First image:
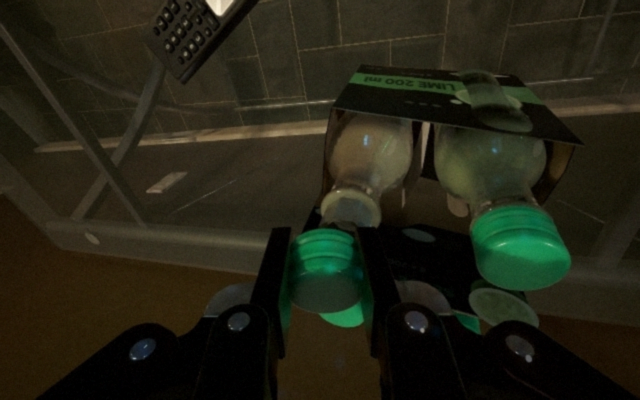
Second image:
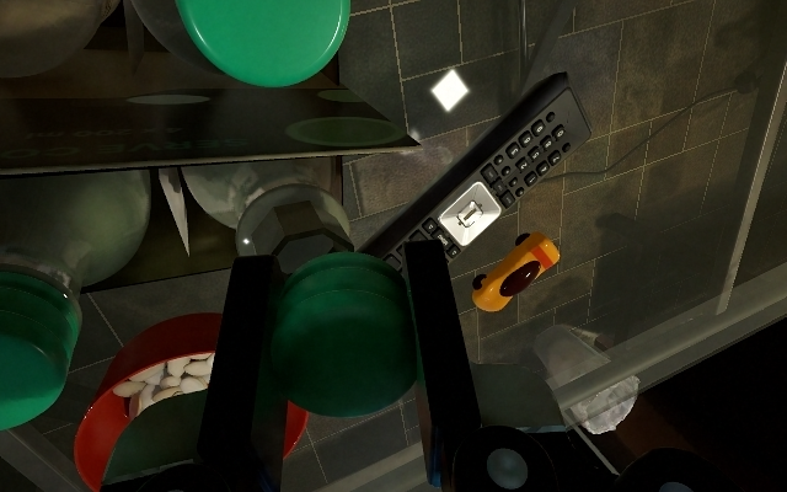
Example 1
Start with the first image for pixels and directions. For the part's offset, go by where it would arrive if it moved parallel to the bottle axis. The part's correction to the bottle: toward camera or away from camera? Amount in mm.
Away from camera, 1 mm.
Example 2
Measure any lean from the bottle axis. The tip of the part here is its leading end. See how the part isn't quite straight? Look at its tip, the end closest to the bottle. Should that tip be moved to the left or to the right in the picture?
Right
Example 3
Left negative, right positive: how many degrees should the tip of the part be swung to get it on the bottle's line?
16°
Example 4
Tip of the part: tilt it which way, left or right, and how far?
16° to the right
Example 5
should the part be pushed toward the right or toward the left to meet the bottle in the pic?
toward the right
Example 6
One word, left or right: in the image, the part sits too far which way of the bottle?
left
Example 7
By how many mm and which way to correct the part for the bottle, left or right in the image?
5 mm right
